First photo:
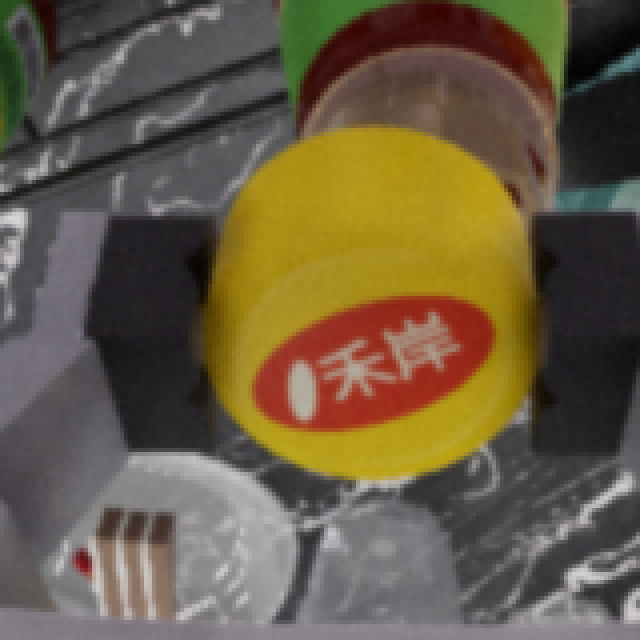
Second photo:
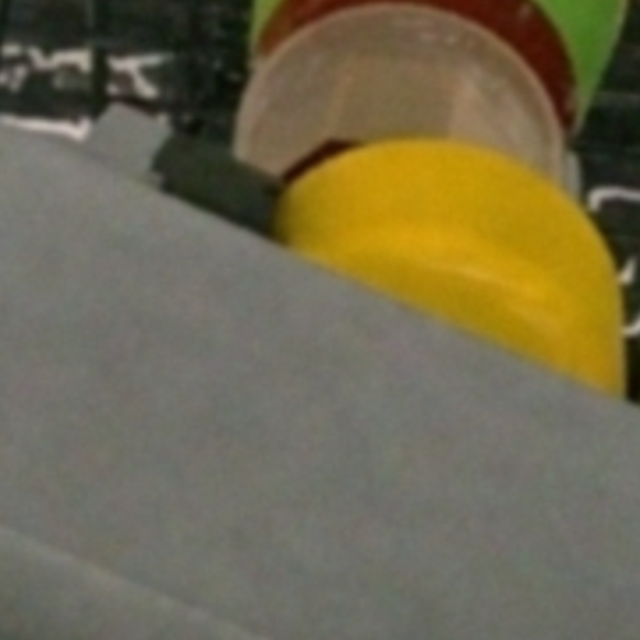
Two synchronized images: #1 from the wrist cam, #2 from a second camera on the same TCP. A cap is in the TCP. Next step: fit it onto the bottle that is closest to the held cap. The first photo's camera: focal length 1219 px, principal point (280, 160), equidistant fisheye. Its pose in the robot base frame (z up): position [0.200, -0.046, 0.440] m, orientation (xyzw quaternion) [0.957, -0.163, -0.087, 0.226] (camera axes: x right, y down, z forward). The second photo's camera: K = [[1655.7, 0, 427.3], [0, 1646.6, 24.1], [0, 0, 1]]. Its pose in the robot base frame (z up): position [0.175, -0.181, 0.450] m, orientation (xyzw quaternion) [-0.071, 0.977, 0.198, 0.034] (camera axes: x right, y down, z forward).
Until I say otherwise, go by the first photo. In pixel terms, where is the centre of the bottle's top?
(430, 252)
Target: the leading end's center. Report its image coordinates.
(374, 262)
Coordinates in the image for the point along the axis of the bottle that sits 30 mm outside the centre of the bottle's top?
(434, 444)
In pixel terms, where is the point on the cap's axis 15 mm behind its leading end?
(371, 352)
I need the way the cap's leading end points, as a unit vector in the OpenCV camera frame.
[0.08, -0.47, 0.88]
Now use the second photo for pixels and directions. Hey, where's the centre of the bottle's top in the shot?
(373, 258)
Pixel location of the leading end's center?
(429, 309)
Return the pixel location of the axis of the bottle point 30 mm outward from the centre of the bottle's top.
(315, 492)
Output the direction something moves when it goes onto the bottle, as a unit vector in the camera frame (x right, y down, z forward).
[0.09, -0.38, 0.92]
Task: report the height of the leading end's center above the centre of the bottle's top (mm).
2.7 mm
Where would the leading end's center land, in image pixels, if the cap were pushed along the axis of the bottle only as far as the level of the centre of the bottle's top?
(432, 291)
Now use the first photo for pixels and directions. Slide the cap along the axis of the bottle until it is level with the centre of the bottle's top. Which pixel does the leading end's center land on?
(375, 248)
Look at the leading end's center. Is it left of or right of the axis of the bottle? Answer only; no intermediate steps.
Left
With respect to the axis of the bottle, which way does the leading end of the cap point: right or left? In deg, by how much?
Left, 0.5 degrees
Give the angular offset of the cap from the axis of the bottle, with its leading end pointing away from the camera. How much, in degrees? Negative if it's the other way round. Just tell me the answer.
-0.8
